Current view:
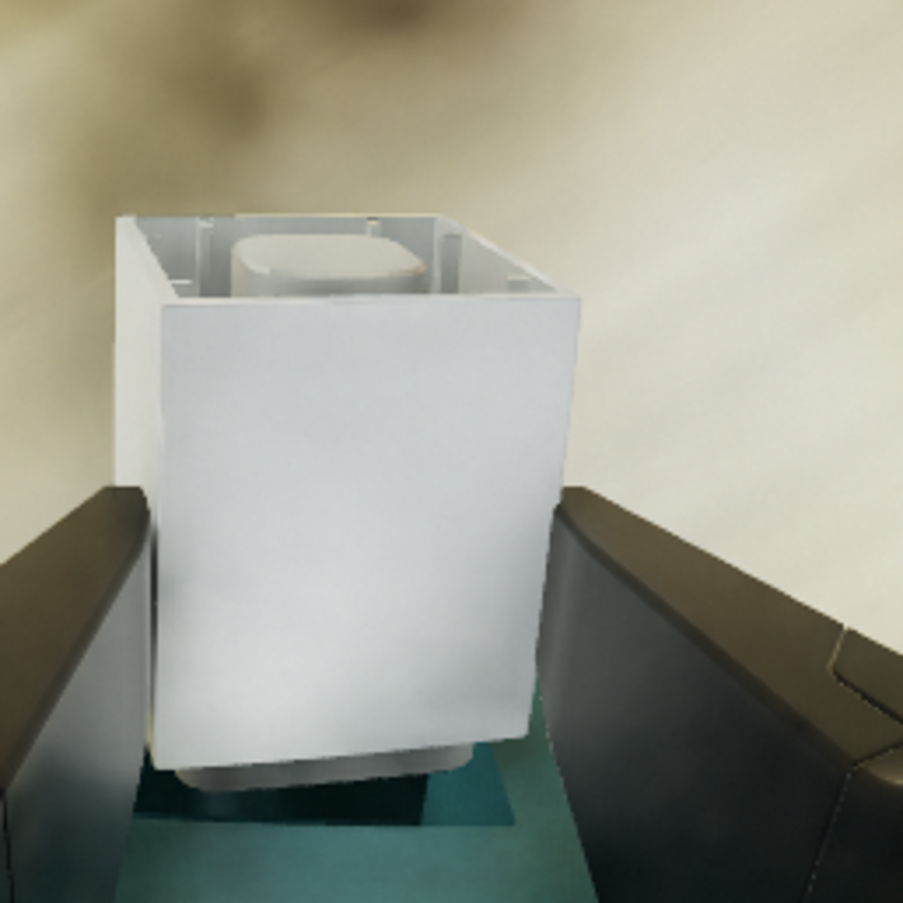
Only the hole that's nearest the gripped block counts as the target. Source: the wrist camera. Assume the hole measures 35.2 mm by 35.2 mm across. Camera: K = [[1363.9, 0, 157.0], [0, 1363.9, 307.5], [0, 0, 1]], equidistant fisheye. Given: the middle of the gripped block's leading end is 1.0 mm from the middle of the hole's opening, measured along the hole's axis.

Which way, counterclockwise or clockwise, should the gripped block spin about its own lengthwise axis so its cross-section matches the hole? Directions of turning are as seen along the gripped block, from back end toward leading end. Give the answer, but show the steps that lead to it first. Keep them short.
Across its leading end, its midline runs from (160, 715) to (436, 694)
Matched to the hole, that would run from (158, 703) to (441, 705)
So it's rolled about 9° counterclockwise
So: clockwise
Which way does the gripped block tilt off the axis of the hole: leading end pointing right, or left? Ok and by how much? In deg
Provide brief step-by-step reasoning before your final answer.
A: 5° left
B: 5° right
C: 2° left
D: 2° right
Leading end at (301, 705)
30 mm back along its center line: (320, 402)
If it were straight, that would be at (330, 403)
The difference has a component of 9.9 px left
At about 11.78 px/mm, that's 9.9 / 11.78 = 0.8 mm
Its back end leans asin(0.8 / 30) = 2° that way, so its leading end points right
So: D
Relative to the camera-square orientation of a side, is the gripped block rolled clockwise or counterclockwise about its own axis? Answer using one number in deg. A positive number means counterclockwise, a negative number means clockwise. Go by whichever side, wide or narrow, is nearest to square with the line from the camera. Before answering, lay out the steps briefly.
Across its leading end, its midline runs from (160, 715) to (436, 694)
Square to the camera, that would run from (160, 695) to (442, 713)
So it's rolled about 15° counterclockwise
So: 15
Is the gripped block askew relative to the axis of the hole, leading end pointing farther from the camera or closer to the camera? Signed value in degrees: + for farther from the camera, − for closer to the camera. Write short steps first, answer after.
If it were straight, the gripped block would be seen about 58° from end-on
It's seen about 59° from end-on
Its back end leans 59 - 58 = 1° farther from the camera, so its leading end points closer to the camera
So: -1
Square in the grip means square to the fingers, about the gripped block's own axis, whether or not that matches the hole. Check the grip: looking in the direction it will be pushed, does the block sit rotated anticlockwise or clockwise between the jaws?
It sits rotated anticlockwise between the jaws.
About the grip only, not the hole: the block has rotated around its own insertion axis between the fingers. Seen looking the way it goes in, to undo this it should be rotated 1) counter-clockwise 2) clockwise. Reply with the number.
2
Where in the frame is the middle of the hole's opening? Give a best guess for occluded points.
(297, 713)
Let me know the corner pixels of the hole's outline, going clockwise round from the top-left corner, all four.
(119, 616), (451, 628), (517, 826), (96, 815)
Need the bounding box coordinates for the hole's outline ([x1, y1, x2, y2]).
[96, 616, 517, 826]
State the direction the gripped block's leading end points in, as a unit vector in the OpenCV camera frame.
[-0.02, 0.97, 0.26]
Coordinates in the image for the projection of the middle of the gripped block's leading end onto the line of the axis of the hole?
(298, 704)
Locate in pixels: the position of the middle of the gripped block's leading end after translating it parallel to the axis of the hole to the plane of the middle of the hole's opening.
(300, 714)
